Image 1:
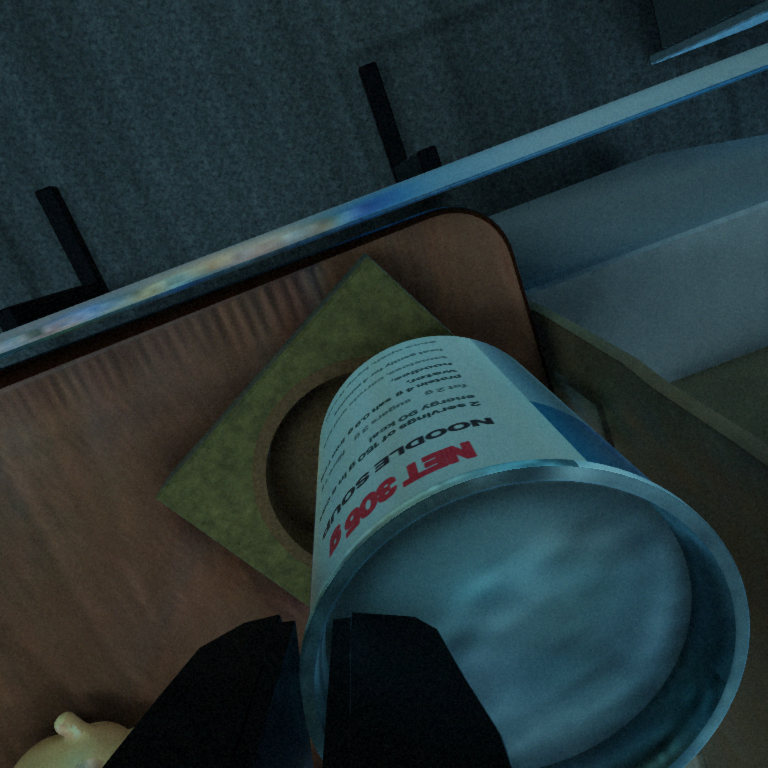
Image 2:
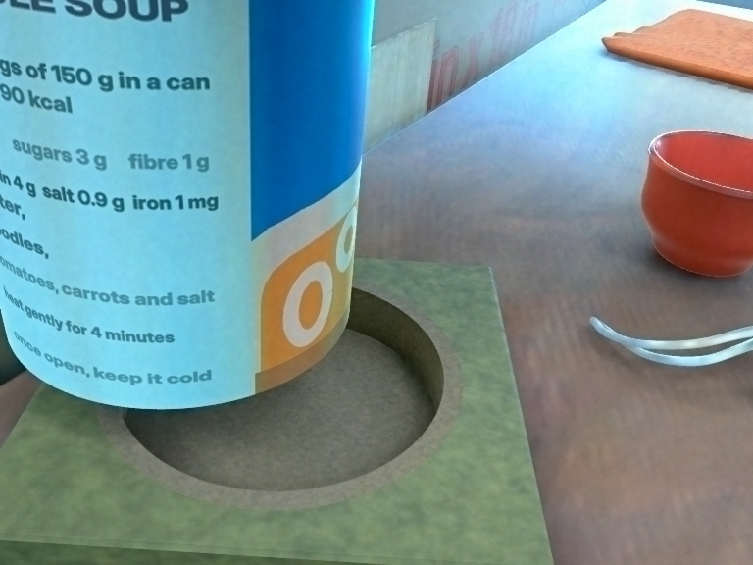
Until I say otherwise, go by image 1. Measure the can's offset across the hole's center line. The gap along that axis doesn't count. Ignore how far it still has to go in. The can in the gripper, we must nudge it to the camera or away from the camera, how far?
Away from the camera, 7.4 mm.

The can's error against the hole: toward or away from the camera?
Toward

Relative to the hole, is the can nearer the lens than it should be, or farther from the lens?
Nearer

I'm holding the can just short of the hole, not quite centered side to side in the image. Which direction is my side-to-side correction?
Leftward.

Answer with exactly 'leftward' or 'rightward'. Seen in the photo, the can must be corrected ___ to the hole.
leftward

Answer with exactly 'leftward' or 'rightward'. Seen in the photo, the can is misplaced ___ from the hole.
rightward
